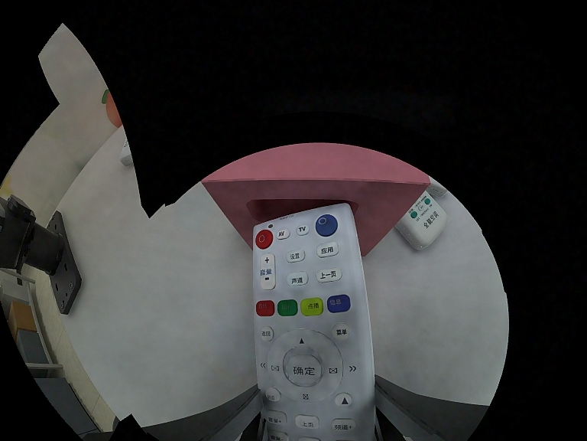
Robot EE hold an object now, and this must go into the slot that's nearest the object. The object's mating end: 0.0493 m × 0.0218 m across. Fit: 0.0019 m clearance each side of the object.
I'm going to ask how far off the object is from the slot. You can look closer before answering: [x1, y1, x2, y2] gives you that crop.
[100, 111, 430, 441]
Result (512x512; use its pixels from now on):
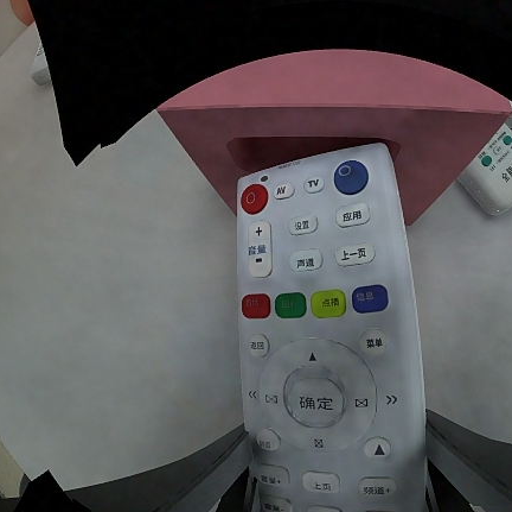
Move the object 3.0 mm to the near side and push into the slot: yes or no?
No. Tilt the object's back end 6 deg left, pivoting on its leading end. Roll it 21 deg clockwise, as seen from its back end. Then make that move, and guide it straight in.
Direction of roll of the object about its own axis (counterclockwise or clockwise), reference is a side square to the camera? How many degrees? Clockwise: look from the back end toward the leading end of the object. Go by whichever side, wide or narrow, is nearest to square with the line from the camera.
Counterclockwise, 19 deg
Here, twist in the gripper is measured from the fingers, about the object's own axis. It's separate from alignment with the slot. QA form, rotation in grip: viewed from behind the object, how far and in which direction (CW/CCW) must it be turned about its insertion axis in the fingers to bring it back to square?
18° CW
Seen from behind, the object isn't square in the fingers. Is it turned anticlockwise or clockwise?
anticlockwise
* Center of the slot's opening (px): x=313, y=157
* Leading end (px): x=313, y=166
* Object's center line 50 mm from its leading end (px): x=326, y=328
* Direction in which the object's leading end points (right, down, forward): [-0.06, -0.90, 0.44]
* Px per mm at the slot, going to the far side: 1.4
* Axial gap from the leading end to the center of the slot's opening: 1.6 mm
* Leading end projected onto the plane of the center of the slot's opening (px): x=313, y=161
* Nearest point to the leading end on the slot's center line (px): x=313, y=162
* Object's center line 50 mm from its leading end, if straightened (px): x=309, y=328
